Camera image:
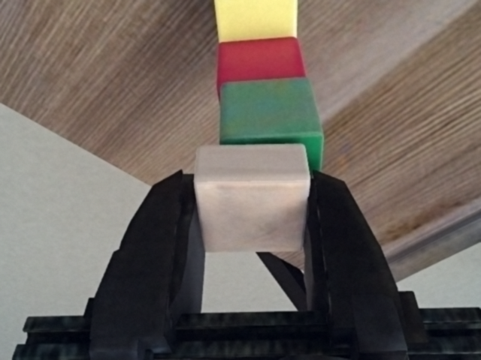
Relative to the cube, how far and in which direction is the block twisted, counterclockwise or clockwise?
It's twisted 2° clockwise.

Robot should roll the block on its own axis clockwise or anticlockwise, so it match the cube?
anticlockwise

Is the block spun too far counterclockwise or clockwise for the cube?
Clockwise

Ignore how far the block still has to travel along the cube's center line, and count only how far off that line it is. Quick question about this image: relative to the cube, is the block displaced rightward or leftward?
It's displaced leftward.

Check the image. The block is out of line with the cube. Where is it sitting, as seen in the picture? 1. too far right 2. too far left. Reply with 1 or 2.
2

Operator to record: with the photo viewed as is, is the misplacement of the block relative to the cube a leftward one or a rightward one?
Leftward
